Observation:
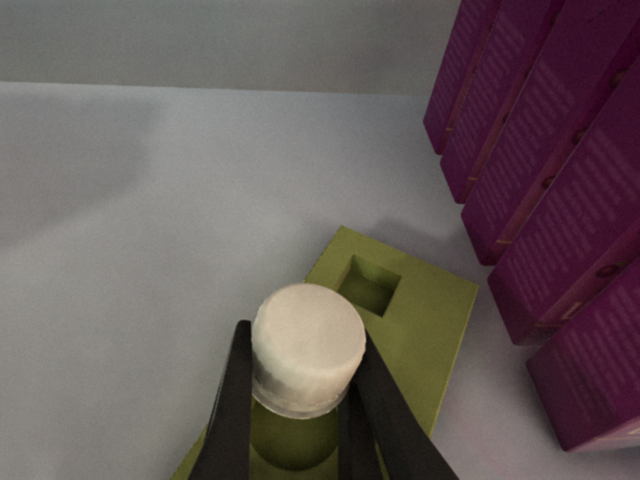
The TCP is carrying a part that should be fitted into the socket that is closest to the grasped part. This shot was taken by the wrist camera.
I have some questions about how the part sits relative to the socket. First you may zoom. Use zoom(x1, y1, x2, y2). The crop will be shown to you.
zoom(170, 190, 460, 480)
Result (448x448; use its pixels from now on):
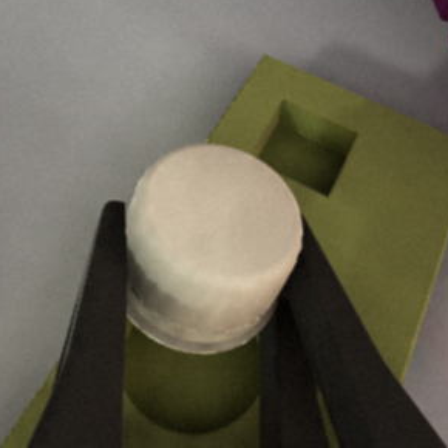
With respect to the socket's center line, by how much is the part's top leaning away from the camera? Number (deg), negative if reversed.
9
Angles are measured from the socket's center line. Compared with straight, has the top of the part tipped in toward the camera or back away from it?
It has tipped 9 degrees back away from the camera.
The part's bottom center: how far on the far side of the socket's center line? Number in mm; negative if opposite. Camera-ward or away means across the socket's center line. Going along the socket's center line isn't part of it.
4.6
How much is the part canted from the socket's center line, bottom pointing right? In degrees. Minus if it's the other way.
-10
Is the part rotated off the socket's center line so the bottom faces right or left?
Left
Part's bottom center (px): (194, 270)
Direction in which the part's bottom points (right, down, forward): [-0.28, 0.72, 0.64]
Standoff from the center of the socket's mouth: 30.6 mm
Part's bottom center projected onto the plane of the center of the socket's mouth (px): (188, 326)
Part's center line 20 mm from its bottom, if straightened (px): (200, 220)
